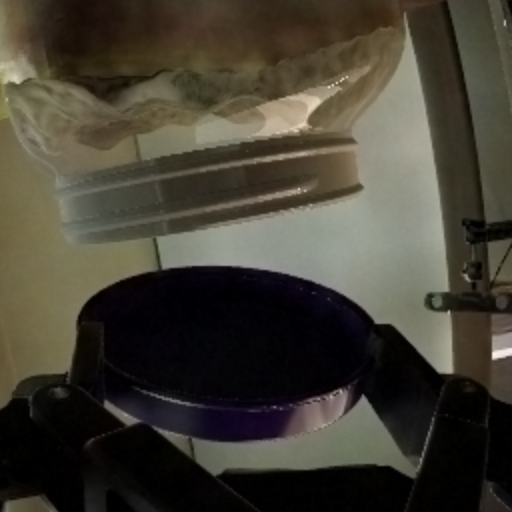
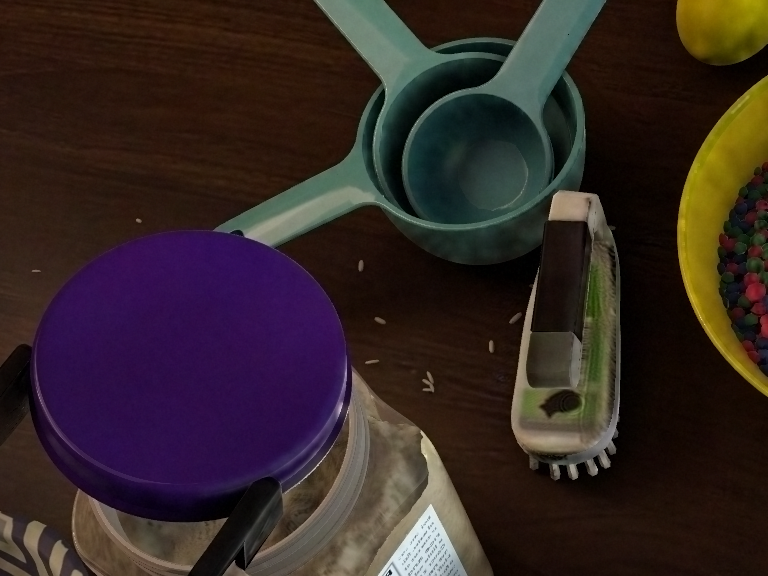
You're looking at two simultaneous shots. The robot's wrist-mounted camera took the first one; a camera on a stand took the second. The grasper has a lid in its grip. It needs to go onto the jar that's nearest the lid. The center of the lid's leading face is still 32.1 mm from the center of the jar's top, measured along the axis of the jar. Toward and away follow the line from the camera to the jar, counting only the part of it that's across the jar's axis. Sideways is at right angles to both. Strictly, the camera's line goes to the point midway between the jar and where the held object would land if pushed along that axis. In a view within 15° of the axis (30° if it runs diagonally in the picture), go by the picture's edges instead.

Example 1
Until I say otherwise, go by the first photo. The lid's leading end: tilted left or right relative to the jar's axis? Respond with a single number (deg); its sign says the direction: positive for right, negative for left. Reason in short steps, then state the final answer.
Leading end at (230, 317)
10 mm back along its center line: (228, 346)
If it were straight, that would be at (234, 348)
The difference has a component of 6.2 px left
At about 3.16 px/mm, that's 6.2 / 3.16 = 2.0 mm
Its back end leans asin(2.0 / 10) = 12° that way, so its leading end points right
=> 12
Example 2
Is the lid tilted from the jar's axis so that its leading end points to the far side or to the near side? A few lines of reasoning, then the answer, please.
Leading end at (230, 317)
10 mm back along its center line: (228, 346)
If it were straight, that would be at (234, 348)
The difference has a component of 1.8 px to the far side
At about 0.95 px/mm, that's 1.8 / 0.95 = 1.9 mm
Its back end leans asin(1.9 / 10) = 11° that way, so its leading end points to the near side
=> Near side
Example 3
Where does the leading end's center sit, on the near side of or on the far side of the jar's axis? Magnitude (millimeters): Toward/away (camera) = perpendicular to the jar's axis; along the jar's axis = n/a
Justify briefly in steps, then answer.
The first photo: leading end at (230, 317), jar at (213, 216)
The second photo: leading end at (191, 379), jar at (218, 437)
Let g be the gap along the axis, d the offset away from the first photo's camera, and s the offset to the right in the first photo
s ≈ 0.3 mm
In the first photo it looks 31.7 mm out along the axis: 1.0 g - 0.08 d = 31.7
In the second photo it looks 3.5 mm across the axis (right is positive): 0.85 d - 0.53 s = 3.5
Solving: g = 32.0 mm, d = 4.3 mm
=> Far side, 4.3 mm
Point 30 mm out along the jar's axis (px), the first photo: (228, 314)
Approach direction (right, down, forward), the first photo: [-0.18, -0.97, -0.18]
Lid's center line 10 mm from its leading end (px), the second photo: (189, 361)
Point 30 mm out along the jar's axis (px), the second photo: (188, 395)
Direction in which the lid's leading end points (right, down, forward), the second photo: [-0.04, 0.58, 0.82]
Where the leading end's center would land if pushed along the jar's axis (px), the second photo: (223, 425)
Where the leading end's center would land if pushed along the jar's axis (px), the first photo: (213, 215)
